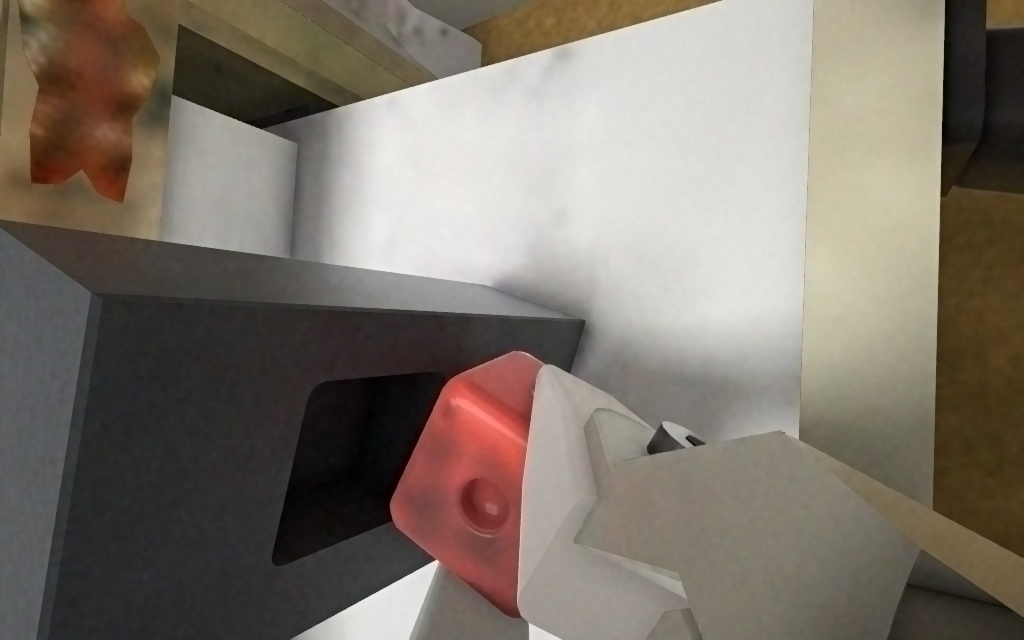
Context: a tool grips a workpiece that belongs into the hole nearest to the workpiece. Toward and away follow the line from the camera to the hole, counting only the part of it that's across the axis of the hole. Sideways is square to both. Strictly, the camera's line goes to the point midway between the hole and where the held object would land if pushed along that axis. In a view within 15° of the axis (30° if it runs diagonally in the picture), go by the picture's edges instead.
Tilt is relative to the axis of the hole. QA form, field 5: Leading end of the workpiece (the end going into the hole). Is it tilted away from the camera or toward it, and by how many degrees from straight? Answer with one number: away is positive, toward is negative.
-16°
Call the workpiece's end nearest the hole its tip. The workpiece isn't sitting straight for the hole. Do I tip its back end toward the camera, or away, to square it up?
Toward
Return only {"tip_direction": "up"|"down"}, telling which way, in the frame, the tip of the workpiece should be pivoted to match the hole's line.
{"tip_direction": "down"}
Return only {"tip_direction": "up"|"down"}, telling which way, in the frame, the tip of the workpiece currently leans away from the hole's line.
{"tip_direction": "up"}
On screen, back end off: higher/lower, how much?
Lower, 5°
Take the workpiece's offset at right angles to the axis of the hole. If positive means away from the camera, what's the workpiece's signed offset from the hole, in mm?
+9.4 mm
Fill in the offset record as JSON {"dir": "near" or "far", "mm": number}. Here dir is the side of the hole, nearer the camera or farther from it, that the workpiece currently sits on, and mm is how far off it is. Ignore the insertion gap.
{"dir": "far", "mm": 9.4}
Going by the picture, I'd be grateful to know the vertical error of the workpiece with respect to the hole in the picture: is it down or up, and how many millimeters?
Up, 14.3 mm
